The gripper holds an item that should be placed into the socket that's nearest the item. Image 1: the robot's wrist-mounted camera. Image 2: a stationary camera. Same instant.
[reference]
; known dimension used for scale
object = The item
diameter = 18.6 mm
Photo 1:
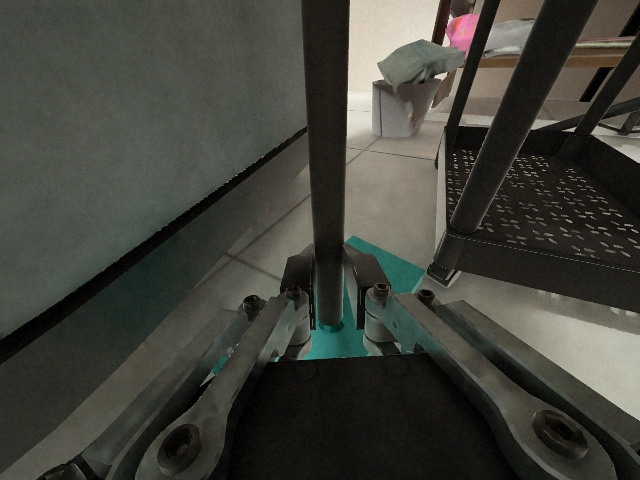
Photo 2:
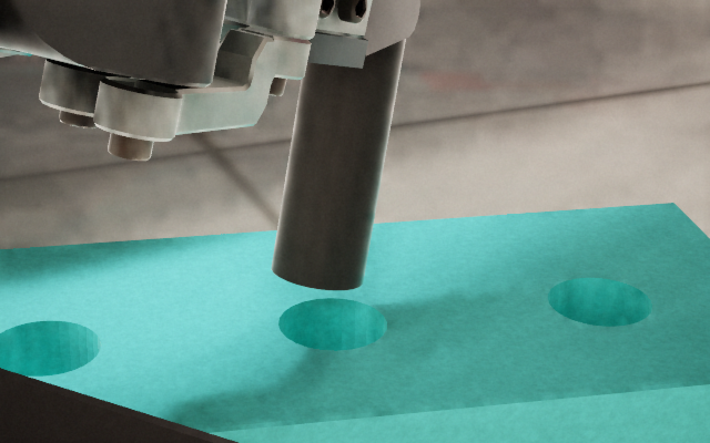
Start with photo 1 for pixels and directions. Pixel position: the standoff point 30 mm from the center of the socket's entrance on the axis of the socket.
(330, 296)
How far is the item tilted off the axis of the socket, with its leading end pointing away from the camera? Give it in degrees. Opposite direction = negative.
-13
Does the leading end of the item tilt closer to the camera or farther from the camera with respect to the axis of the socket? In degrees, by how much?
Closer, 13°
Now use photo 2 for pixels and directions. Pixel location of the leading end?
(317, 275)
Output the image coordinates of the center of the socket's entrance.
(332, 323)
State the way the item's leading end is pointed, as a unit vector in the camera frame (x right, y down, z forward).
[-0.16, 0.95, 0.25]
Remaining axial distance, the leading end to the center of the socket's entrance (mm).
12.5 mm
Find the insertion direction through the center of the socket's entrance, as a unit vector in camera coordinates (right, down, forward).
[-0.03, 0.91, 0.42]
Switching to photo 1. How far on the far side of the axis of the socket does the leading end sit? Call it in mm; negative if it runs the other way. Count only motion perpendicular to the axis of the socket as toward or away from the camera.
-4.4
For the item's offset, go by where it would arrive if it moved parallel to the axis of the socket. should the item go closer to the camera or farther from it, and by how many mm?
farther from the camera, 4.4 mm
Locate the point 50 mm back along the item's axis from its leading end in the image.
(328, 257)
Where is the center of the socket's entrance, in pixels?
(331, 319)
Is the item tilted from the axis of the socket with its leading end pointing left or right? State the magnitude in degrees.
0°
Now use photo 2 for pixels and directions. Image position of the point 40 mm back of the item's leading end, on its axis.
(349, 81)
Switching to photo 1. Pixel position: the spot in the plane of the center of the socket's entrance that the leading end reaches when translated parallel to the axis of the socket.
(329, 324)
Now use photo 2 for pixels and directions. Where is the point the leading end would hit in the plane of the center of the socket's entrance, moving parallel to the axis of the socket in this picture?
(316, 330)
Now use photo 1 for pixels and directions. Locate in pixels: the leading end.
(329, 315)
